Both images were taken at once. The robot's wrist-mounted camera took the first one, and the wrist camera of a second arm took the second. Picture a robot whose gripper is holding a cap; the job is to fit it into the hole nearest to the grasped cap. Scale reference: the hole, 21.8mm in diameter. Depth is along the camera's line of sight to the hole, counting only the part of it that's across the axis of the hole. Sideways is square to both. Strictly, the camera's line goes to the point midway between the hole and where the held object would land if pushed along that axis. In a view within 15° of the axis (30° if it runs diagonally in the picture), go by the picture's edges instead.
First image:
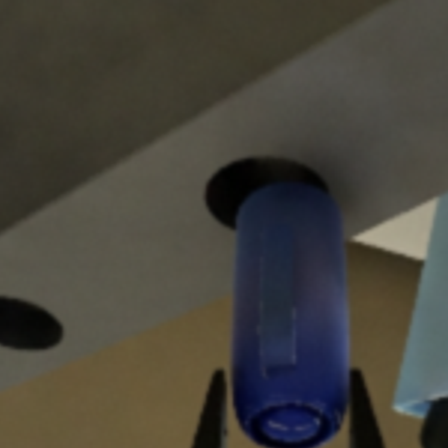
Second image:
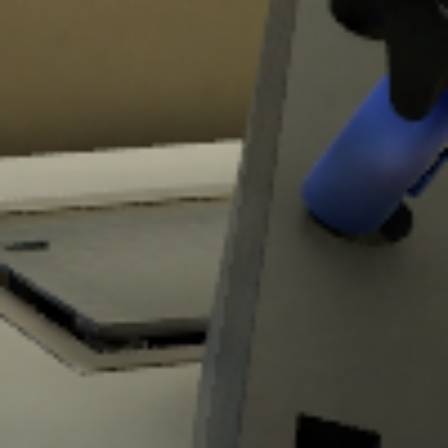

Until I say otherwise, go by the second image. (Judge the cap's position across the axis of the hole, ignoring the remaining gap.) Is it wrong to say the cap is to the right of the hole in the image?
Yes

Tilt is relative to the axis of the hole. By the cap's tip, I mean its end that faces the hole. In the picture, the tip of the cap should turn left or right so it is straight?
right

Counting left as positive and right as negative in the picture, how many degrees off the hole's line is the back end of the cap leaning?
-8.5°

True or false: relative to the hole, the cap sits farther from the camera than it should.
False

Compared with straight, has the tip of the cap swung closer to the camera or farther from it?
farther
